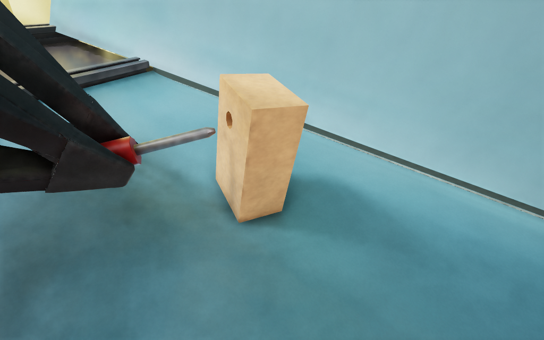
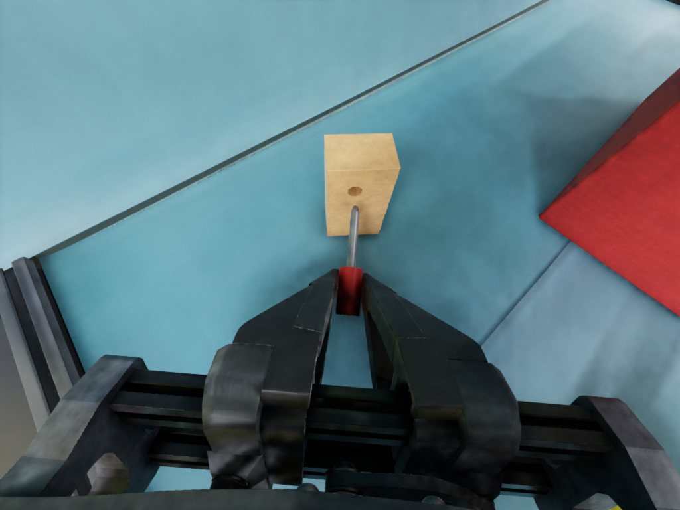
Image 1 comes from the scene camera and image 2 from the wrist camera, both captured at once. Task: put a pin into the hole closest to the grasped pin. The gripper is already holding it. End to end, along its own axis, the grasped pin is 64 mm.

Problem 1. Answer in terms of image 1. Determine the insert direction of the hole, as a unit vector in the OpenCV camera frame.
[0.87, -0.17, 0.46]
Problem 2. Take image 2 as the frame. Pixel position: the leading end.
[355, 206]
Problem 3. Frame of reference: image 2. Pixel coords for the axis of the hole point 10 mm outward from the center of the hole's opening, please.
[356, 204]
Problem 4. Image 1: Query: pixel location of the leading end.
[215, 130]
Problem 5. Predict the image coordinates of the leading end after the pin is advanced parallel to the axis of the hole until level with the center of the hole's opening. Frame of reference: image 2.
[354, 196]
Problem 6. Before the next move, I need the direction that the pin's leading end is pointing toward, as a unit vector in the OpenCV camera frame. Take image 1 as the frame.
[0.94, -0.28, 0.18]
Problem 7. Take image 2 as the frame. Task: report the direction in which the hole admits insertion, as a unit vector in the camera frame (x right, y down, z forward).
[-0.08, -0.89, 0.44]
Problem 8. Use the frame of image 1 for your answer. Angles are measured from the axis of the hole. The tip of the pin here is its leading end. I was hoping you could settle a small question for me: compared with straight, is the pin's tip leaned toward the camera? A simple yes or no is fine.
Yes
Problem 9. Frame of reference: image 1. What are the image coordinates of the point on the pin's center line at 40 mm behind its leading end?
[131, 151]
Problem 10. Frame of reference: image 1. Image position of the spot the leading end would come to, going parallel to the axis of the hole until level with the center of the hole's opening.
[228, 128]
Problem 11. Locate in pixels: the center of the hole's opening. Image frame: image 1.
[229, 120]
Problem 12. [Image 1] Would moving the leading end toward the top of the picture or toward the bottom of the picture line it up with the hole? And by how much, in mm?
up, 4.3 mm
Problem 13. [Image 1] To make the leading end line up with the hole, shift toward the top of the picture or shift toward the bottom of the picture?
up
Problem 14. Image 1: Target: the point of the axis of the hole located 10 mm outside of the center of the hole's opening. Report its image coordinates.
[209, 121]
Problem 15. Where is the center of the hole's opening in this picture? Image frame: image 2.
[354, 191]
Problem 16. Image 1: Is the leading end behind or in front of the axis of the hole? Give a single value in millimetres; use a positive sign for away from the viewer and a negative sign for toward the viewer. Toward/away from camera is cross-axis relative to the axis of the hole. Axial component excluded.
+2.3
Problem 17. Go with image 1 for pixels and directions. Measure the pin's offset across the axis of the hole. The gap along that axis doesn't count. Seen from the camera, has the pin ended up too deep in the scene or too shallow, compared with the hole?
Too deep
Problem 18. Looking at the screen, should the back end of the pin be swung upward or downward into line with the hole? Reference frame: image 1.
upward
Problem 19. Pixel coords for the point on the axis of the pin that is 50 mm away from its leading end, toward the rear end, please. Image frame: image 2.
[349, 289]
